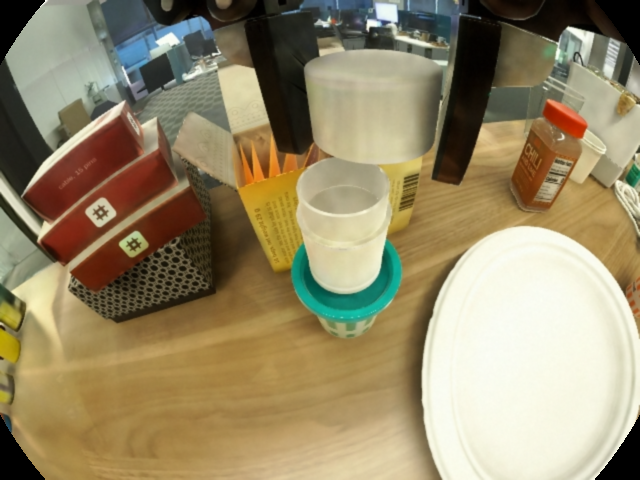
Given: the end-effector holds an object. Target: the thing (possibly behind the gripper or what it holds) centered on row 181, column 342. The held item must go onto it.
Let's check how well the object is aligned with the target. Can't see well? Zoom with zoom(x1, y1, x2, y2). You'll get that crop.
zoom(240, 0, 500, 260)
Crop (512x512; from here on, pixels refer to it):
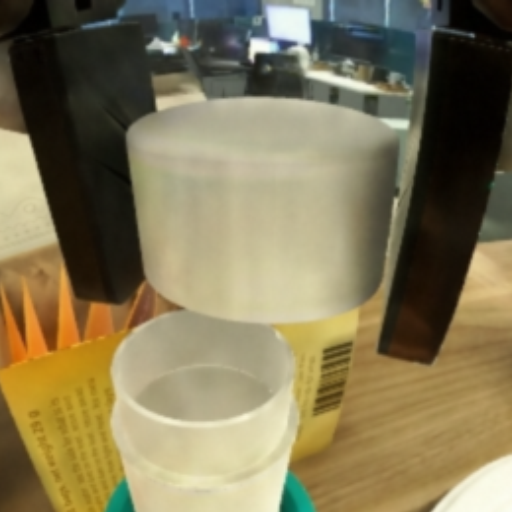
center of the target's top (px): (202, 357)
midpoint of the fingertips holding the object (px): (259, 297)
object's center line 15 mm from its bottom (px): (262, 152)
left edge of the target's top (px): (110, 358)
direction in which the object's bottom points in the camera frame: [0.12, 0.61, 0.78]
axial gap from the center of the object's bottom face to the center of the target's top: 18.0 mm
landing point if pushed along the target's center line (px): (260, 357)
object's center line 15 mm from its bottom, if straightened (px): (264, 152)
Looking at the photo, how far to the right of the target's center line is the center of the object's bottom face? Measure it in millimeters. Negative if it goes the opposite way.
9.2
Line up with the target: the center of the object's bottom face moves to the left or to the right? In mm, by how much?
left, 9.2 mm
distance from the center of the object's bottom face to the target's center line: 9.2 mm
